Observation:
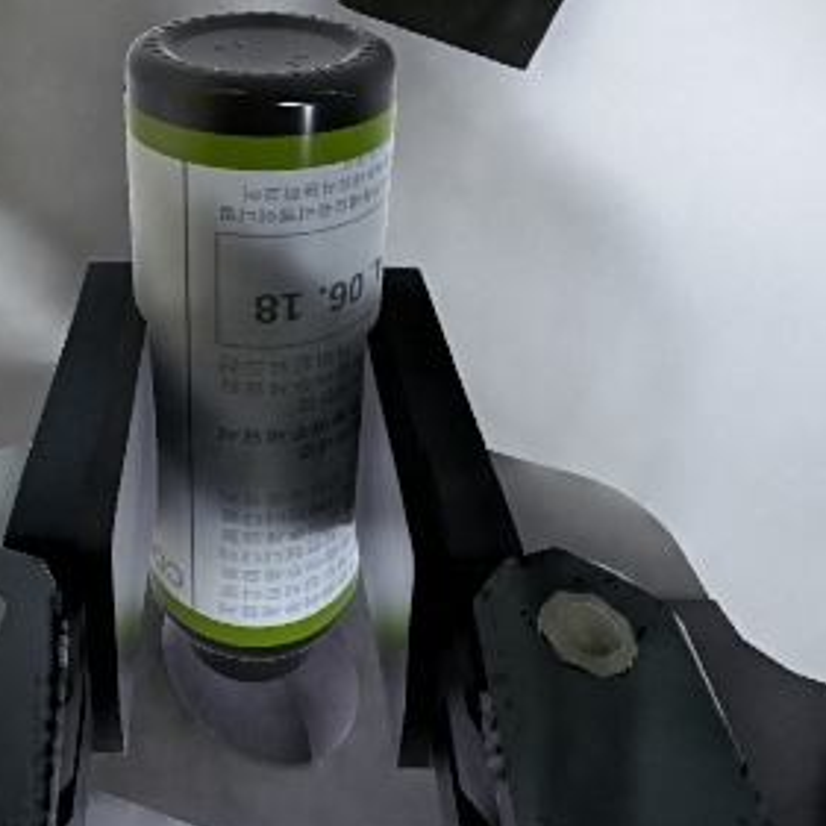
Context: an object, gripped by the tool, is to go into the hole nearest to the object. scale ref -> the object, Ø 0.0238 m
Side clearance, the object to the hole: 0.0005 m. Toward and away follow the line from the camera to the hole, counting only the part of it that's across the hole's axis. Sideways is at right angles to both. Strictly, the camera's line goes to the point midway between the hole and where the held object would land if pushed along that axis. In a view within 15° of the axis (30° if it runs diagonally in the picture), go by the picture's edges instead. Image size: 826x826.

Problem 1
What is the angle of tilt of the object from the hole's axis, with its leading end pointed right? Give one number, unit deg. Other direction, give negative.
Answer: +17
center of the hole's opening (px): [261, 653]
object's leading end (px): [251, 616]
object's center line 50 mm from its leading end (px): [257, 242]
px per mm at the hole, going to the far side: 7.0
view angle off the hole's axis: 41 degrees
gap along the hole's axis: 0.0053 m
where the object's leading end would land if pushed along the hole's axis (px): [236, 646]
